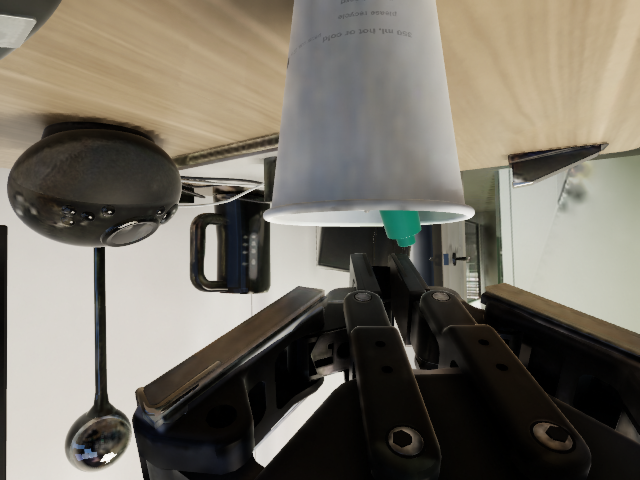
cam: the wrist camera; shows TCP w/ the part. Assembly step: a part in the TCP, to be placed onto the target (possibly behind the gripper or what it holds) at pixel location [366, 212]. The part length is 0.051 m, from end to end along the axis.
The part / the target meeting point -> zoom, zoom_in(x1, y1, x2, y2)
zoom_in(300, 180, 420, 300)
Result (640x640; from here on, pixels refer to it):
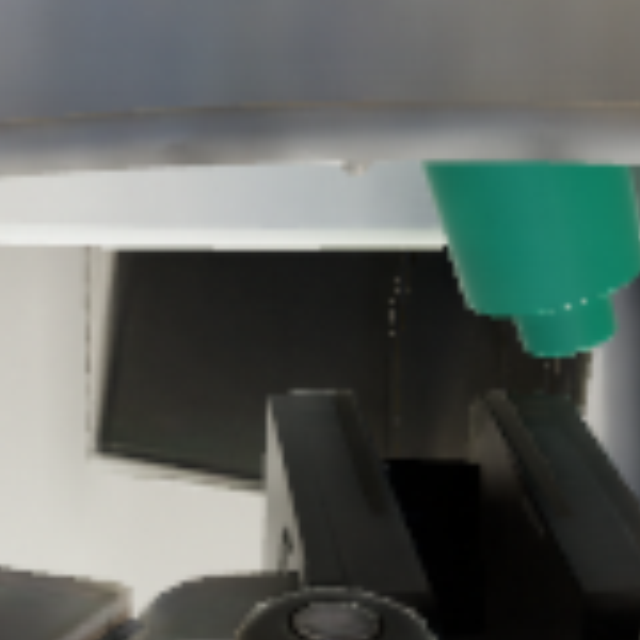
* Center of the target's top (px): (356, 174)
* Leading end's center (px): (411, 461)
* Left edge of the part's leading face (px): (332, 461)
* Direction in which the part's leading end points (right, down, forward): [-0.01, -1.00, 0.03]
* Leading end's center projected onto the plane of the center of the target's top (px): (403, 162)
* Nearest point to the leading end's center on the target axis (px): (363, 457)

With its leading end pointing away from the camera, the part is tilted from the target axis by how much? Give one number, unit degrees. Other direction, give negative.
0

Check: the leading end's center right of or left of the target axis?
Right

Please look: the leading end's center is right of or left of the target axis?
Right

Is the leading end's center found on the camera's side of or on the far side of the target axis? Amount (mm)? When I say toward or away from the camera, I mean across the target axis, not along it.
Hard to tell from this view: somewhere between 15 mm to the camera's side and 6 mm to the far side. I'd look again from closer, or from another side.

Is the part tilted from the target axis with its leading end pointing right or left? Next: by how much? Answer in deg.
Right, 1°
